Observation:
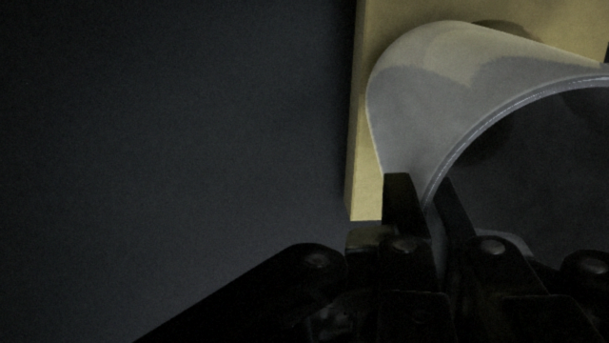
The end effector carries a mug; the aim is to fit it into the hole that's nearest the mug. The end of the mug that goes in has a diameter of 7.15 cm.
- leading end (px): (440, 97)
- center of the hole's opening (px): (480, 99)
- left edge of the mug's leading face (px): (364, 98)
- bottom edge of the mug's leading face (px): (434, 167)
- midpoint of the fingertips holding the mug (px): (410, 209)
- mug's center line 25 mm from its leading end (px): (456, 114)
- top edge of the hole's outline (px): (491, 19)
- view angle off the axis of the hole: 29°
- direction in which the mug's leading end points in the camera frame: [-0.06, -0.39, 0.92]
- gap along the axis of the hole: 5 mm
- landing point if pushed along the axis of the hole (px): (437, 93)
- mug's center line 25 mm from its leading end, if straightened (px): (458, 117)
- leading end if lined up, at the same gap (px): (484, 102)

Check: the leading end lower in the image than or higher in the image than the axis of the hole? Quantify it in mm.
higher, 3 mm

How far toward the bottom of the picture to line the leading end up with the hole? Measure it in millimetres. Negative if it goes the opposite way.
3

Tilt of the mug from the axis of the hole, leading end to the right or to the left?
right

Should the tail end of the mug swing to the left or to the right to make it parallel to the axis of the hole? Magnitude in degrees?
right, 2°

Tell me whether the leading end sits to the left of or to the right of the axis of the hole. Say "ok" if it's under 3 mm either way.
left

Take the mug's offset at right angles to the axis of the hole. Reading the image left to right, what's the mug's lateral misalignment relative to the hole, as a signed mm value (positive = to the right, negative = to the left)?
-21 mm

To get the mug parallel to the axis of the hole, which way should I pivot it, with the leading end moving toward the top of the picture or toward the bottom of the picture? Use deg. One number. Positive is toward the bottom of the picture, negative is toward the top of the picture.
-3
